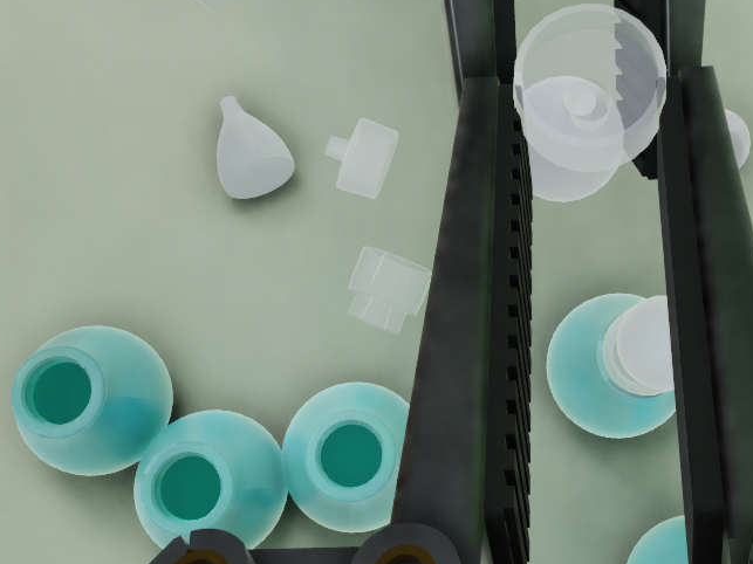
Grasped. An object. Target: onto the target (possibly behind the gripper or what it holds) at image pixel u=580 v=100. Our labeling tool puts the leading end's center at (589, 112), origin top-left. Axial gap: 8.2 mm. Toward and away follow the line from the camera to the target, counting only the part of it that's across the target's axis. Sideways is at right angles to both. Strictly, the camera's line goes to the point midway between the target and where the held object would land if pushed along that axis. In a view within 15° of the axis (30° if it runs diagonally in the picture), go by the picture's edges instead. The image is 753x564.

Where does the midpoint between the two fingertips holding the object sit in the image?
(592, 141)
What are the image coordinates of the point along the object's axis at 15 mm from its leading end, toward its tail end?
(589, 78)
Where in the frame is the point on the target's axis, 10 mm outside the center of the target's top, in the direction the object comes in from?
(589, 80)
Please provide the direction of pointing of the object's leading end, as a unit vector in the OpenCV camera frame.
[0.05, 0.26, 0.96]
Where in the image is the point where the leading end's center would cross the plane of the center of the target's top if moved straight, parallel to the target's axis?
(581, 127)
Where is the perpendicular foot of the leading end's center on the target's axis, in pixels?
(587, 84)
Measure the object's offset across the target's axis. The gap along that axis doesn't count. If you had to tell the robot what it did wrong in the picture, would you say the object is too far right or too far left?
I'd say it's too far right.
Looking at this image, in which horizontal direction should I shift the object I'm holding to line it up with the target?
To the left.
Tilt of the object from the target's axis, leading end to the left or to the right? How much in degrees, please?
Right, 7°
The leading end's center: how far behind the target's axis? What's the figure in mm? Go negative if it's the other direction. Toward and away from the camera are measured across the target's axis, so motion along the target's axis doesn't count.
-4
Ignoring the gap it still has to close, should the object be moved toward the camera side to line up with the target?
No
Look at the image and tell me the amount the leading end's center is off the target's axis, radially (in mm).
4 mm
